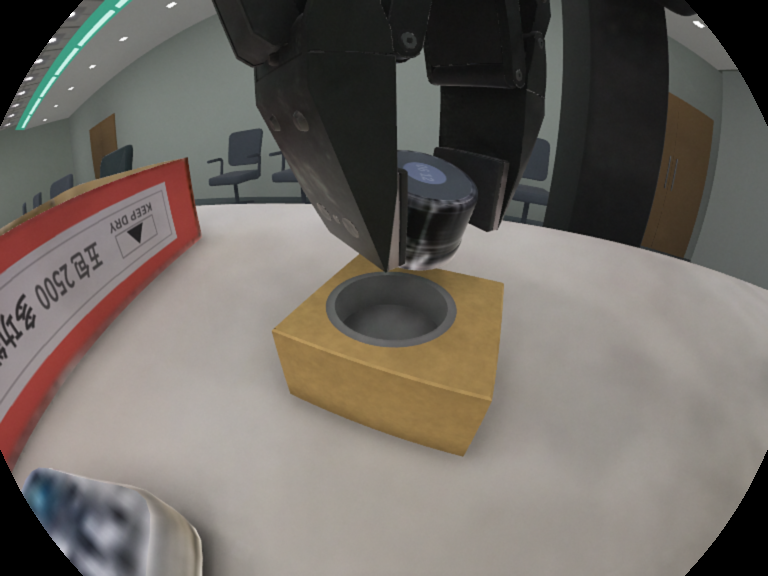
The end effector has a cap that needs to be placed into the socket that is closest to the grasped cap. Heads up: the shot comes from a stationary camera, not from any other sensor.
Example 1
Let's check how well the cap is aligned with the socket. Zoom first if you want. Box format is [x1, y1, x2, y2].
[250, 100, 560, 410]
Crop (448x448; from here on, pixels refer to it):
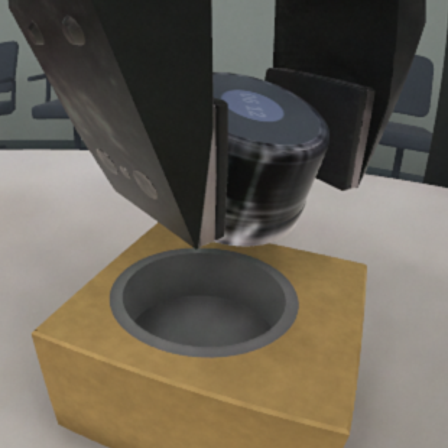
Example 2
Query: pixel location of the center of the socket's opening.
[204, 292]
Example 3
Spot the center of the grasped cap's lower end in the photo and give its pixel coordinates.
[225, 190]
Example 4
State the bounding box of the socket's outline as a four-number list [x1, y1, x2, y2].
[122, 253, 285, 346]
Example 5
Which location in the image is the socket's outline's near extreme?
[199, 346]
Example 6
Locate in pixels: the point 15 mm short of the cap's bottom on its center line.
[244, 128]
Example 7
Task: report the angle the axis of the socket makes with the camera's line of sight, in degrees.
56
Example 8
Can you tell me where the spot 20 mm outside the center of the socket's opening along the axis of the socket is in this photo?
[208, 199]
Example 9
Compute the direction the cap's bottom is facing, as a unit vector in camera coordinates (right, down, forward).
[-0.18, 0.63, 0.76]
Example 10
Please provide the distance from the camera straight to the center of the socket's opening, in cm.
8.4 cm
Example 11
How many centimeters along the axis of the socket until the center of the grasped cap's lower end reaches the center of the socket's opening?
1.78 cm
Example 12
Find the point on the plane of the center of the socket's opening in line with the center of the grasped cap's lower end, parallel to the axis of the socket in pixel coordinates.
[221, 265]
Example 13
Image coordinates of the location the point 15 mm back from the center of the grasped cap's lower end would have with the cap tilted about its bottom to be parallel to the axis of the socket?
[229, 118]
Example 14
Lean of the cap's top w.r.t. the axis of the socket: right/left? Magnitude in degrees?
11° right
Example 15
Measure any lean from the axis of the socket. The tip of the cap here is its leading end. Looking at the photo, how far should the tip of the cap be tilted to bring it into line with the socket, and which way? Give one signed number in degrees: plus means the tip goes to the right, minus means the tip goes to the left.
11°
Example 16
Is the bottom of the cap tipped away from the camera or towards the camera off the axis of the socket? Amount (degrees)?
18° away
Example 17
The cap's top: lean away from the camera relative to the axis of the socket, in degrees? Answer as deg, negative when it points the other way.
-18
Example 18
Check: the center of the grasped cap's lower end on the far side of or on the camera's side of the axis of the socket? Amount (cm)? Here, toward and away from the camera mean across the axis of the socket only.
1.13 cm to the far side
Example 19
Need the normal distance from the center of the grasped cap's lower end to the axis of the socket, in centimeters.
1.18
